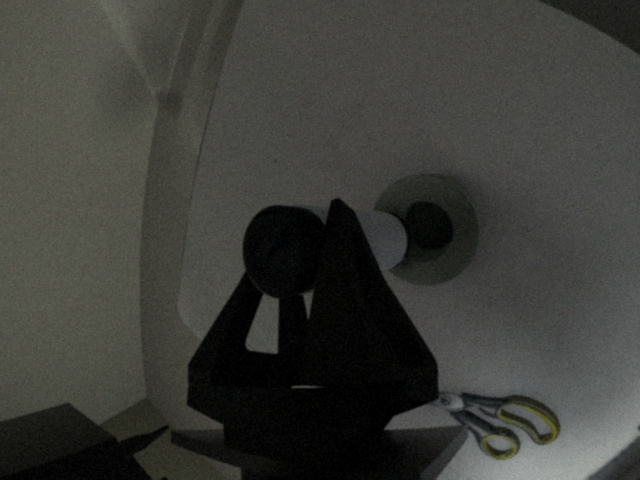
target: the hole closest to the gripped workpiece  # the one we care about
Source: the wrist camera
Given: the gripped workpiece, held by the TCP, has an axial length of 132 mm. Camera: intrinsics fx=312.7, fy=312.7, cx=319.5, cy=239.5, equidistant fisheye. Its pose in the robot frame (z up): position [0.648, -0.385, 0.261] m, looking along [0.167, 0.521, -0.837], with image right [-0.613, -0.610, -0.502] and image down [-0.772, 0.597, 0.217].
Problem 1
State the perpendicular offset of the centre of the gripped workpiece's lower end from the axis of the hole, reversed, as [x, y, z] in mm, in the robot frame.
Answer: [-13.2, -25.9, 0.0]
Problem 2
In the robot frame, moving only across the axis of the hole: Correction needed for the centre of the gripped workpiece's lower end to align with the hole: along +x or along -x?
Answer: -x
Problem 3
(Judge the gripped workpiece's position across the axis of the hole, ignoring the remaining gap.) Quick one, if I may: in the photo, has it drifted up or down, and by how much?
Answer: Down, 9.1 mm
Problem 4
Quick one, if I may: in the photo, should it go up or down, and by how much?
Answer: Up, 9.1 mm
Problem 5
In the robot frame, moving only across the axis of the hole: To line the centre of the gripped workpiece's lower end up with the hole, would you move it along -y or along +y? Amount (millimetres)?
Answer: -y, 25.9 mm
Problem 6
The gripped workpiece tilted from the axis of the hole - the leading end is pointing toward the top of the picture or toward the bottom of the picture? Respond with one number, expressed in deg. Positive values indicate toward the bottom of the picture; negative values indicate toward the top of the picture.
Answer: 10
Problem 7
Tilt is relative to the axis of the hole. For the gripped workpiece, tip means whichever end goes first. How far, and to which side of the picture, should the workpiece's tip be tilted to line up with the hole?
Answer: 2° to the left
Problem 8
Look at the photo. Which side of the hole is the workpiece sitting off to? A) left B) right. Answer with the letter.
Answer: A
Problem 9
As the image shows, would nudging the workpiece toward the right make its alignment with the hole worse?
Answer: No
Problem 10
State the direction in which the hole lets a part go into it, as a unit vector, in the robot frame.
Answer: [0.00, 0.00, -1.00]
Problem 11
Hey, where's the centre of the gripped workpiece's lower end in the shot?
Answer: x=384, y=240
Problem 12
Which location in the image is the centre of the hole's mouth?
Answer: x=422, y=232
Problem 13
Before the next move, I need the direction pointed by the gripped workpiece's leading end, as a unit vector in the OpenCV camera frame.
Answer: [0.53, -0.04, 0.85]
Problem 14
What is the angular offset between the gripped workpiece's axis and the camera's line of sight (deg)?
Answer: 20°
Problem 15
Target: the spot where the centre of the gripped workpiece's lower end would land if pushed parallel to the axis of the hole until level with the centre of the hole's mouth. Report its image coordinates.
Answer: x=385, y=239
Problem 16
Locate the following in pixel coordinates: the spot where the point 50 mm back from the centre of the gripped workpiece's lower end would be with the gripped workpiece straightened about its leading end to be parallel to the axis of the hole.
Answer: x=357, y=259
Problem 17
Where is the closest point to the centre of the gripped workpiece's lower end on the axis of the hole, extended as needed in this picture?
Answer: x=421, y=233
